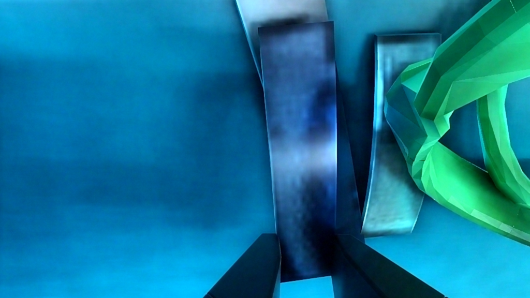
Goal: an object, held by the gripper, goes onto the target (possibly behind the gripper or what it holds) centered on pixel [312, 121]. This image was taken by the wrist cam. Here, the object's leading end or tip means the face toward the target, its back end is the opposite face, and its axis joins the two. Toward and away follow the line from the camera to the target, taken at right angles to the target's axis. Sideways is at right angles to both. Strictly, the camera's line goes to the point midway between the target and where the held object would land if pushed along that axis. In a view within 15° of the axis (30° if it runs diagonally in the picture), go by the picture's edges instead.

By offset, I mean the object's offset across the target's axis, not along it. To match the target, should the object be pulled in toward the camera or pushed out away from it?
Pulled in

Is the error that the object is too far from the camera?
Yes

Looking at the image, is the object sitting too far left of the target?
Yes

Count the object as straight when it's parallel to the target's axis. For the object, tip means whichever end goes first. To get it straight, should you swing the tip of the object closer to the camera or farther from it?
closer

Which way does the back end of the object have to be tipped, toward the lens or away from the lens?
Away from the lens

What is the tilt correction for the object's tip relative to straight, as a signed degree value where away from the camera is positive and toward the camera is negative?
-13°
